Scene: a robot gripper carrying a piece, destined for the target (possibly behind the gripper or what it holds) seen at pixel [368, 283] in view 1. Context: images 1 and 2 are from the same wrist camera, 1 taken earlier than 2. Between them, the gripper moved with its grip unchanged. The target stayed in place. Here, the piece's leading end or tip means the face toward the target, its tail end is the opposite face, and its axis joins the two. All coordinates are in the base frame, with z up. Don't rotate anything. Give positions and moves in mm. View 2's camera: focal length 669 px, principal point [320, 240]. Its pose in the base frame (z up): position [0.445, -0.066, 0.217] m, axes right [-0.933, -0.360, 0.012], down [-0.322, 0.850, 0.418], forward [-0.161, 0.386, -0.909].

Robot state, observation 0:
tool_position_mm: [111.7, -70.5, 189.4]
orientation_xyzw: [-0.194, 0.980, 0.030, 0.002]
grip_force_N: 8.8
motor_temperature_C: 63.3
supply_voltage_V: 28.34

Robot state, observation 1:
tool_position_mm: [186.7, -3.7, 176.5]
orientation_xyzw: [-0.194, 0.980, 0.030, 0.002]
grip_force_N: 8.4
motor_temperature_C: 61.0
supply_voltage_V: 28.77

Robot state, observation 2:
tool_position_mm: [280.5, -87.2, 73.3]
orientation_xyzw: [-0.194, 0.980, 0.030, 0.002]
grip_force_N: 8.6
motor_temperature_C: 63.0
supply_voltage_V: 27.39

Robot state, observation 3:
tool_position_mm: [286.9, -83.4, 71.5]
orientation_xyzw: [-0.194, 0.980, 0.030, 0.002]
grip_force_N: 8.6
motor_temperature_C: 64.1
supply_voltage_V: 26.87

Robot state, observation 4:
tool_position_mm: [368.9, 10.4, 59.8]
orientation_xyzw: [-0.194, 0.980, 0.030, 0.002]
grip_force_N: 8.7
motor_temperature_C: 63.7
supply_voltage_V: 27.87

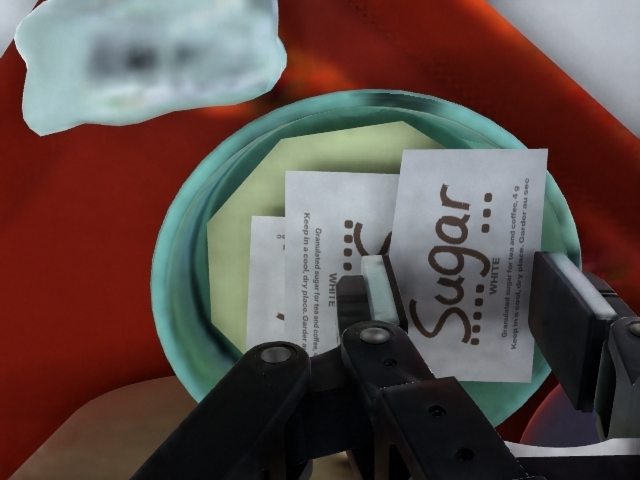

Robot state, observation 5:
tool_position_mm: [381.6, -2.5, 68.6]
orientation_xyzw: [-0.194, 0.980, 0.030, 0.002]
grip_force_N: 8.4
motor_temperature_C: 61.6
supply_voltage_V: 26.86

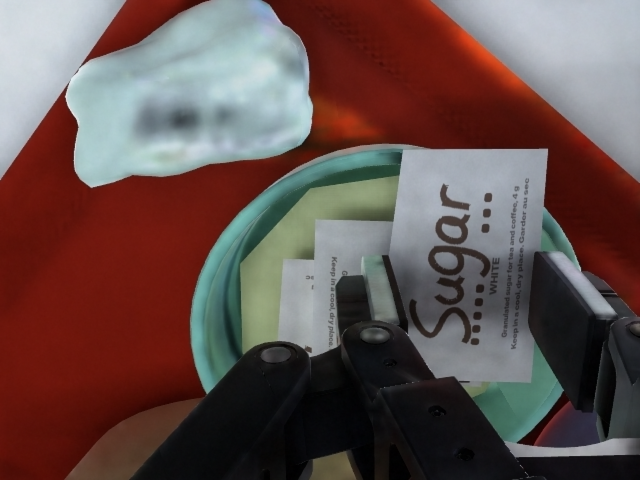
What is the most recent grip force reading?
8.4 N
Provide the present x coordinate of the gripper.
381.6
